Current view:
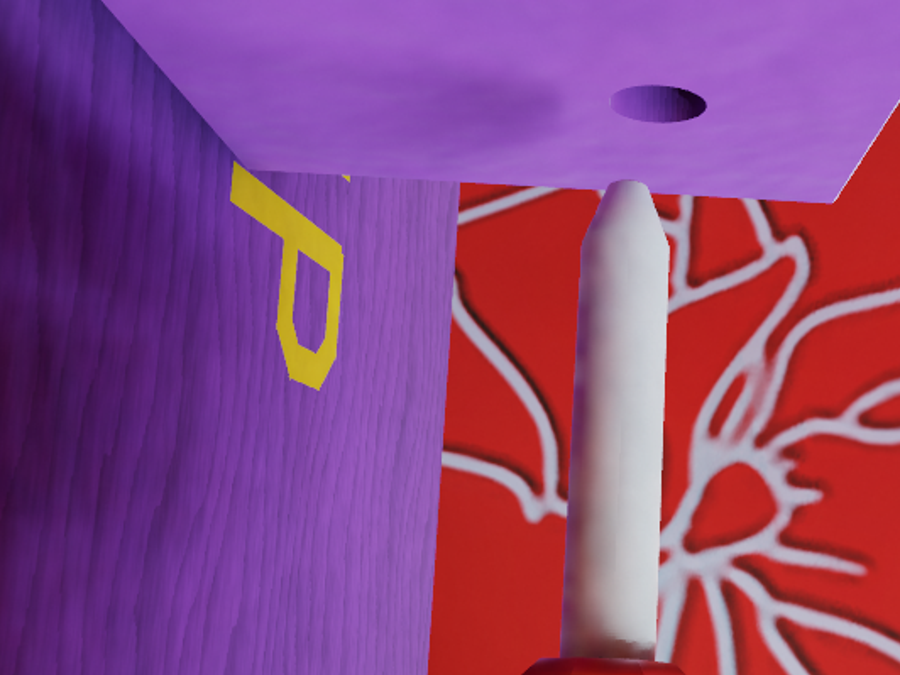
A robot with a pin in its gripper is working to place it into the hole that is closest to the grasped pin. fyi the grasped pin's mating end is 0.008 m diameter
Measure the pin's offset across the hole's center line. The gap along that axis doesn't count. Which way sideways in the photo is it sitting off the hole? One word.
left

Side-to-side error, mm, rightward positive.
-2.4 mm

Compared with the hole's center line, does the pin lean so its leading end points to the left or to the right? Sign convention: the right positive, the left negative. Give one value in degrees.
-0.4

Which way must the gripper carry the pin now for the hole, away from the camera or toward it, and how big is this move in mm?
Away from the camera, 4.0 mm.

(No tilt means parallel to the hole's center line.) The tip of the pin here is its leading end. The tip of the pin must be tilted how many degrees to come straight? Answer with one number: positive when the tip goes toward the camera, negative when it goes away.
+7.4°

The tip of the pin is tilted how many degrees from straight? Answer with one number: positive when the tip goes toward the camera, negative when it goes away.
-7.4°

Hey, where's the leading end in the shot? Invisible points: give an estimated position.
[627, 186]

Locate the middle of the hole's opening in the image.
[657, 104]

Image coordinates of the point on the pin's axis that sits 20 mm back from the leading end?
[618, 395]

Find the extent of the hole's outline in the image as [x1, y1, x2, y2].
[608, 85, 706, 122]

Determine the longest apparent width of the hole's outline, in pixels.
99

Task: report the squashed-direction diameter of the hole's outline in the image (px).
37

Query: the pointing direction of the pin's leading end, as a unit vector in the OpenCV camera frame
[0.04, -0.97, 0.24]

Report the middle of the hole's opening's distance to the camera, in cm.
12.2 cm

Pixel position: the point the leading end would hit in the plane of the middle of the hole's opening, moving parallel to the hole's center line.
[632, 86]

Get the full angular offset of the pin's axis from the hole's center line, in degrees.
7.4
